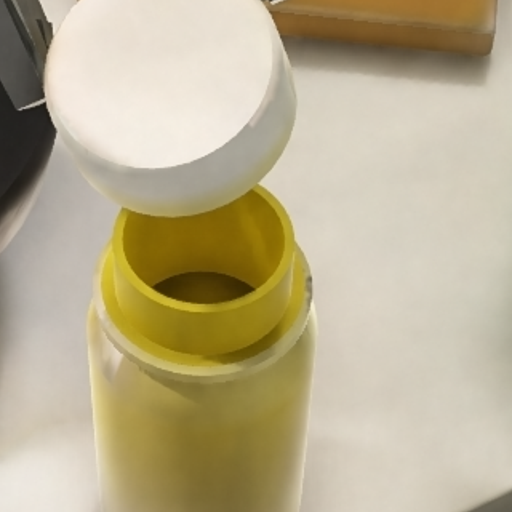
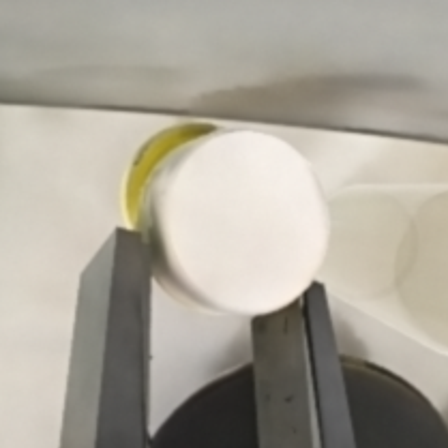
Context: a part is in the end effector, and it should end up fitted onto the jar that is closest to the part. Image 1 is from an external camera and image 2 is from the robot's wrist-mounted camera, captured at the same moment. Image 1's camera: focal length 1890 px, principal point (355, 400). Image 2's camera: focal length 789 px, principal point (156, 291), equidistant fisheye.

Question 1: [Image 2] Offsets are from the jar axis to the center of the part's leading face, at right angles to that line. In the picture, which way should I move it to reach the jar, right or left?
left
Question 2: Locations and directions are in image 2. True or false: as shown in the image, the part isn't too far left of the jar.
True
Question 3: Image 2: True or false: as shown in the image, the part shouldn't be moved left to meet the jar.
False
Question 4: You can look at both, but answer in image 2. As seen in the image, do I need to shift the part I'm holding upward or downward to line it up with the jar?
upward
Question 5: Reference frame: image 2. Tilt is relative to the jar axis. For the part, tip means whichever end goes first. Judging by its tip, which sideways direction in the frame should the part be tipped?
Right
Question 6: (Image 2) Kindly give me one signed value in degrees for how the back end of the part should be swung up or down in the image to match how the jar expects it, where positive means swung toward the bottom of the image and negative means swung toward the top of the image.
+7°
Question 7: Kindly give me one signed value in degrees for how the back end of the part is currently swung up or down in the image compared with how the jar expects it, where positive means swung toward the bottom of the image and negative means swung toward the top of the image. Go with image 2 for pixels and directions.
-7°
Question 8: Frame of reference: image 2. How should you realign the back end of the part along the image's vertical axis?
Tilt it down
